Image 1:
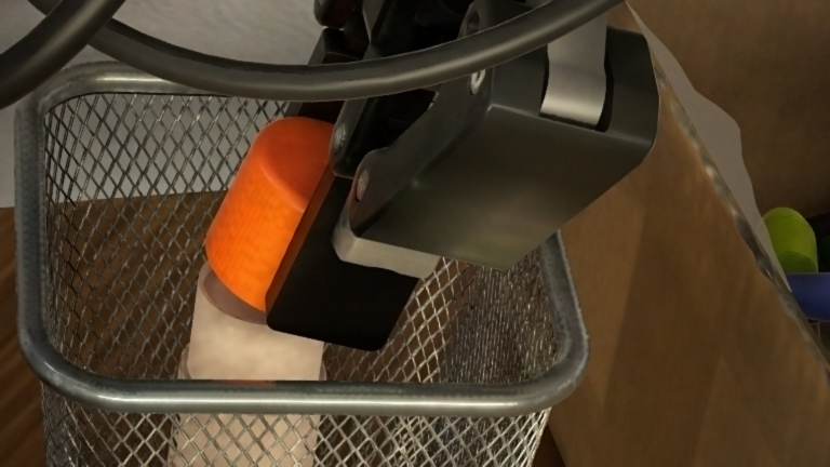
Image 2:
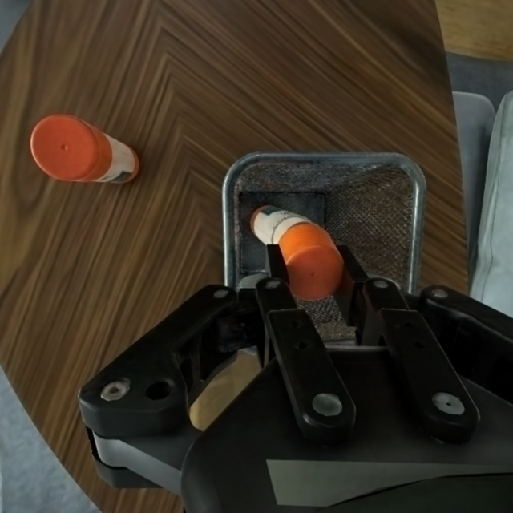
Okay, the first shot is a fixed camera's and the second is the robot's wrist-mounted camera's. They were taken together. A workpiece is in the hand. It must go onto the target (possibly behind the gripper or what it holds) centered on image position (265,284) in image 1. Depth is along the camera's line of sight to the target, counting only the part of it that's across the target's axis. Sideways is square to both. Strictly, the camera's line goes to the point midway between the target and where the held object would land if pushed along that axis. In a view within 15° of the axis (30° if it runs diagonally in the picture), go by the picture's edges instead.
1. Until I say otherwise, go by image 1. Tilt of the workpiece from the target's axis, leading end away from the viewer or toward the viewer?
Away
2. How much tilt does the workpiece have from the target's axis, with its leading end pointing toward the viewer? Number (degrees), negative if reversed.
-4
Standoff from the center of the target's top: 5 mm
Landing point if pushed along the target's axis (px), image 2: (301, 248)
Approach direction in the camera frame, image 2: [-0.16, -0.20, 0.97]
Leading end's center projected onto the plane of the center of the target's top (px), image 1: (274, 290)
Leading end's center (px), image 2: (304, 250)
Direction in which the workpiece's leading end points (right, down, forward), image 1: [-0.39, 0.71, 0.59]
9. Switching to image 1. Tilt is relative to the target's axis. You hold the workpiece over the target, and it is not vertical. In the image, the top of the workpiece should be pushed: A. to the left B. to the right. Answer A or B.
A
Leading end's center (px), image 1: (278, 265)
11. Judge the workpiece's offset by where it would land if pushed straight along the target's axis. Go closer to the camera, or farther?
Farther.
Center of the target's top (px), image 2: (304, 245)
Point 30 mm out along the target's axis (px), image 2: (325, 256)
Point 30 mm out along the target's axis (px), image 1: (283, 145)
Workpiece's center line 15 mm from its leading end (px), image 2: (310, 264)
